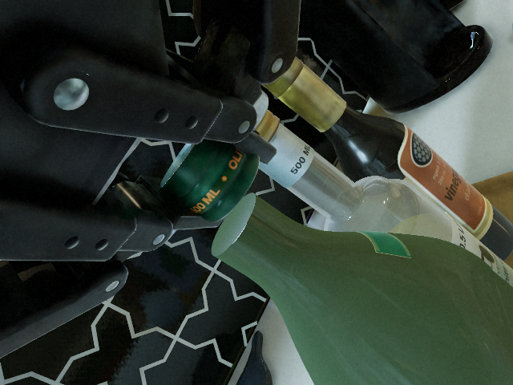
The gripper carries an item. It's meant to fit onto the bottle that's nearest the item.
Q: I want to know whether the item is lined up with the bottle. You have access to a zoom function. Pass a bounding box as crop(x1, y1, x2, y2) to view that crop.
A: crop(120, 110, 300, 290)
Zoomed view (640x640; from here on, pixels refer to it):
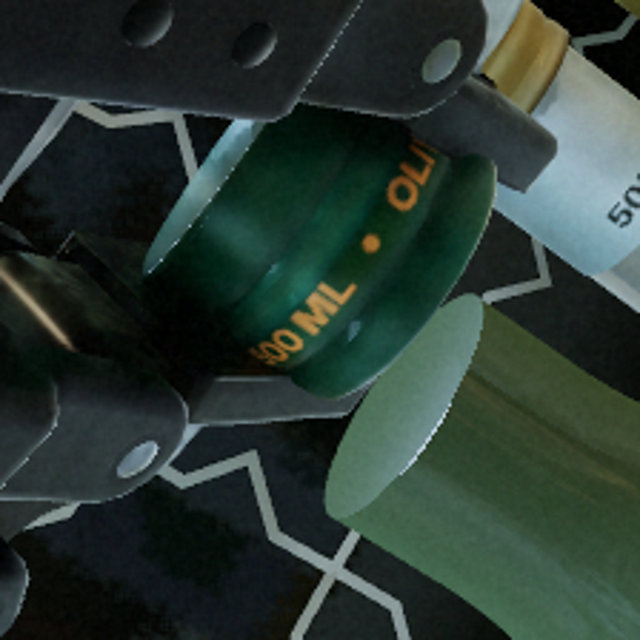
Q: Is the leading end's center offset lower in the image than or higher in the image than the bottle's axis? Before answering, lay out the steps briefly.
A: Leading end at (409, 280), bottle at (401, 403)
Gap along the axis ≈ 3.1 mm
Pushed straight on, it lands at (433, 297)
Its miss has a component of 105.4 px up in the image
Scale that way ≈ 9.89 px/mm
Offset = 105.4 / 9.89 = 10.7 mm
Final answer: Higher
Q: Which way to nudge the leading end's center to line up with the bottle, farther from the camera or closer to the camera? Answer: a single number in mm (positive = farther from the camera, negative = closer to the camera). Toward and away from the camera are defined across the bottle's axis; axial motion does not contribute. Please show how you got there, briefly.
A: Leading end at (409, 280), bottle at (401, 403)
Gap along the axis ≈ 3.1 mm
Pushed straight on, it lands at (433, 297)
Its miss has a component of 33.4 px farther from the camera
Scale that way ≈ 2.68 px/mm
Offset = 33.4 / 2.68 = 12.5 mm
Final answer: -12.5
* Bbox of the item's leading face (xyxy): [321, 160, 504, 406]
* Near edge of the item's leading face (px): (449, 300)
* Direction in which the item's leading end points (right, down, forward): [0.77, 0.55, 0.32]
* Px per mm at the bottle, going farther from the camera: 3.0
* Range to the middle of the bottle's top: 12.1 cm
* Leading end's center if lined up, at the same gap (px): (375, 386)
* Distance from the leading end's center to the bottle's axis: 16.4 mm
